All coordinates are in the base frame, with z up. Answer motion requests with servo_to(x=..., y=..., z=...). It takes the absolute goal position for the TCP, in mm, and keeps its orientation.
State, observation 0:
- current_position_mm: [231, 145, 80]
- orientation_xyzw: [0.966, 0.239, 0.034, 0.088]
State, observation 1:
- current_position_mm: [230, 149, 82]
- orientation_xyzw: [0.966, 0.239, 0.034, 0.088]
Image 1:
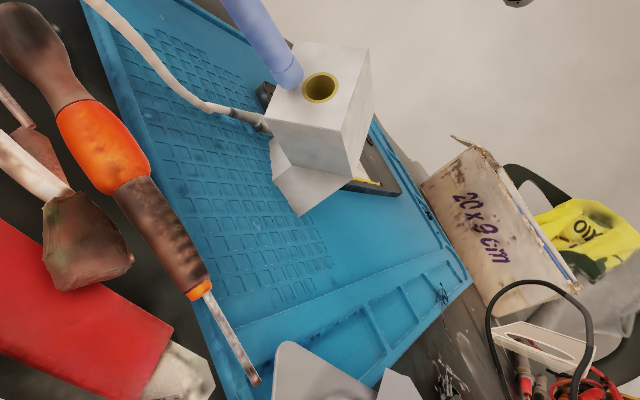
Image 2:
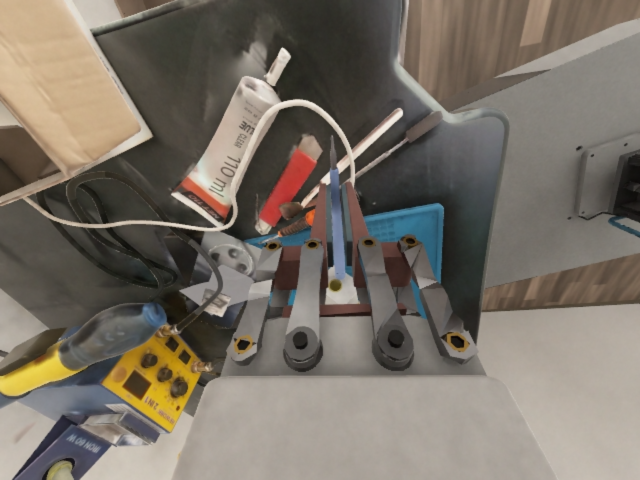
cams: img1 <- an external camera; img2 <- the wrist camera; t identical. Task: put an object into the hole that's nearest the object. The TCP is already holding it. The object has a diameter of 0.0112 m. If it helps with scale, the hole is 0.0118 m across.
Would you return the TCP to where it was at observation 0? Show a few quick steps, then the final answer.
Now at [230, 149, 82]
Move by [1, -4, -2]
x: 230 + 1 = 231
y: 149 - 4 = 145
z: 82 - 2 = 80
=> servo_to(x=231, y=145, z=80)

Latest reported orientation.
[0.966, 0.239, 0.034, 0.088]
